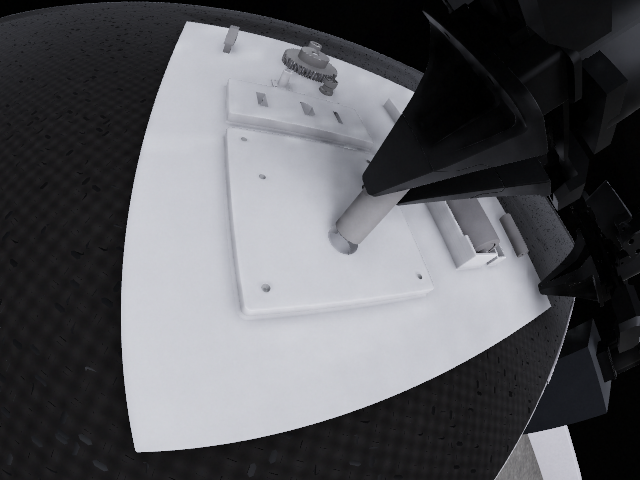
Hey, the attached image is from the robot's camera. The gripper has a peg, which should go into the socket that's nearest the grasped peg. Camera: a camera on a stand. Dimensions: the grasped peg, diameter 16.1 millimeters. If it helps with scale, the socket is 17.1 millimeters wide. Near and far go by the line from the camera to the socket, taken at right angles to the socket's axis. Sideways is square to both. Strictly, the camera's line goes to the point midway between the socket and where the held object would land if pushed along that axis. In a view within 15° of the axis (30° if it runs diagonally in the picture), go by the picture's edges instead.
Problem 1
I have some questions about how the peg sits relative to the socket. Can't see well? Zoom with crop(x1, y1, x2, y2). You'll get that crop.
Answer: crop(280, 180, 390, 290)
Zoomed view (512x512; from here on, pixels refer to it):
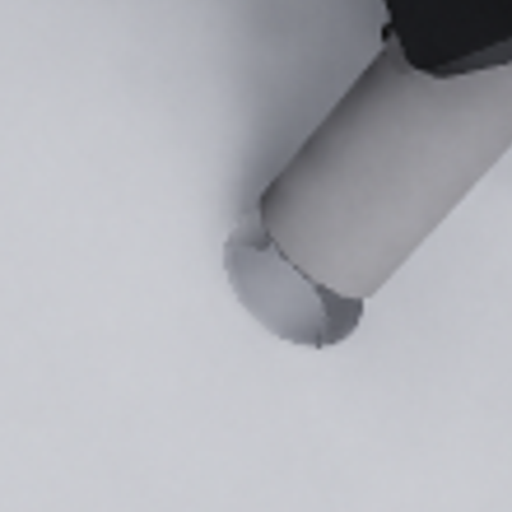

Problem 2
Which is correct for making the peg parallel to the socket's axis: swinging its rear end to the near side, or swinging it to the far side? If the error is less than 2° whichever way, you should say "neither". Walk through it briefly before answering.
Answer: Lower end at [317, 245]
20 mm back along its center line: [435, 109]
If it were straight, that would be at [420, 132]
The difference has a component of 35.0 px to the far side
At about 5.84 px/mm, that's 35.0 / 5.84 = 6.0 mm
Its rear end leans asin(6.0 / 20) = 17° that way, so its lower end points to the near side
=> near side

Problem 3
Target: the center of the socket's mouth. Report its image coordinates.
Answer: [295, 276]

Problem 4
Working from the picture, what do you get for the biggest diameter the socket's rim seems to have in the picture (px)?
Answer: 157

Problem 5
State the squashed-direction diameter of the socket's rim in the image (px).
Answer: 109

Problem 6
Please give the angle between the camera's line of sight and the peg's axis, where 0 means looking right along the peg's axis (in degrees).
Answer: 65

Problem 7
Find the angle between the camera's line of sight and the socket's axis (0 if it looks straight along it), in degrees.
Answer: 46

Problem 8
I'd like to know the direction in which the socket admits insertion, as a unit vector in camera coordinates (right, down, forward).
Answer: [-0.43, 0.52, 0.73]

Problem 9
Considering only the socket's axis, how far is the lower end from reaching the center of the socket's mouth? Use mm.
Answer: 5.4 mm

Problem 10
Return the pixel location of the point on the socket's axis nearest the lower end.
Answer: [320, 249]

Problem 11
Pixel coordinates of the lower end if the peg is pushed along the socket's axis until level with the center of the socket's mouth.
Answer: [292, 271]
